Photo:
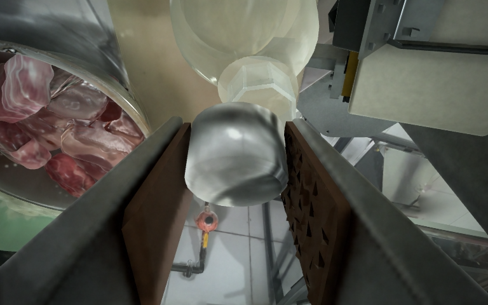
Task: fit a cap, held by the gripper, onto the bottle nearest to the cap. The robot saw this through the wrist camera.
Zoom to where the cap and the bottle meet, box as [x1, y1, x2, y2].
[130, 40, 350, 260]
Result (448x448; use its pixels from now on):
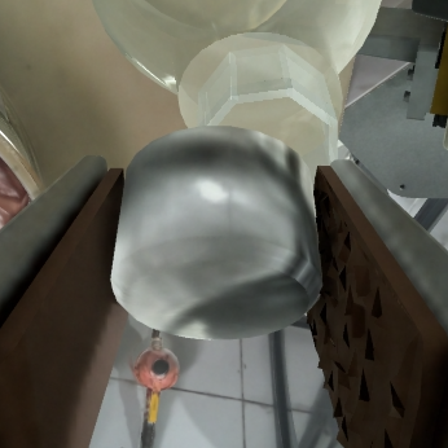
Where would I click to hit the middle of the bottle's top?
[269, 155]
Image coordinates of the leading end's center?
[218, 191]
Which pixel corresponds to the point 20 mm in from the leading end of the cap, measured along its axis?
[216, 305]
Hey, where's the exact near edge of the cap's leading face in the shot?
[208, 125]
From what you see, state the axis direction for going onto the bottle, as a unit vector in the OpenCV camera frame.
[-0.02, -0.67, 0.75]
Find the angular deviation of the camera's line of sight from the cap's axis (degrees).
53°
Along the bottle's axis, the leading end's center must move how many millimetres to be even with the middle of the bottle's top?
6 mm
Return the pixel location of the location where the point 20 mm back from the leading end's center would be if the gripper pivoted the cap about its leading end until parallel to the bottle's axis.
[219, 283]
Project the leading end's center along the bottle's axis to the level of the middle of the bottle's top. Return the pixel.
[218, 168]
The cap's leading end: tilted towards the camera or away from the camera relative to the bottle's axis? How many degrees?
towards, 15°
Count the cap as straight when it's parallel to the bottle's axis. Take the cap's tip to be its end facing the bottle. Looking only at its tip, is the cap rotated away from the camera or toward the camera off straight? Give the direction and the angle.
Toward the camera, 15°
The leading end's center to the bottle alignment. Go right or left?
right
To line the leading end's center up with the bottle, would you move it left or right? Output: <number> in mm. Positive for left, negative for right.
-9
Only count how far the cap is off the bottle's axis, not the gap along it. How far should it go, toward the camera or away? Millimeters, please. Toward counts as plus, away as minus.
+2 mm
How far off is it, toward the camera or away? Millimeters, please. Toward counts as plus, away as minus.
-2 mm
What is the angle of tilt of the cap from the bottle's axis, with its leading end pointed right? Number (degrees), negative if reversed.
2
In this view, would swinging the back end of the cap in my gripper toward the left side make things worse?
Yes
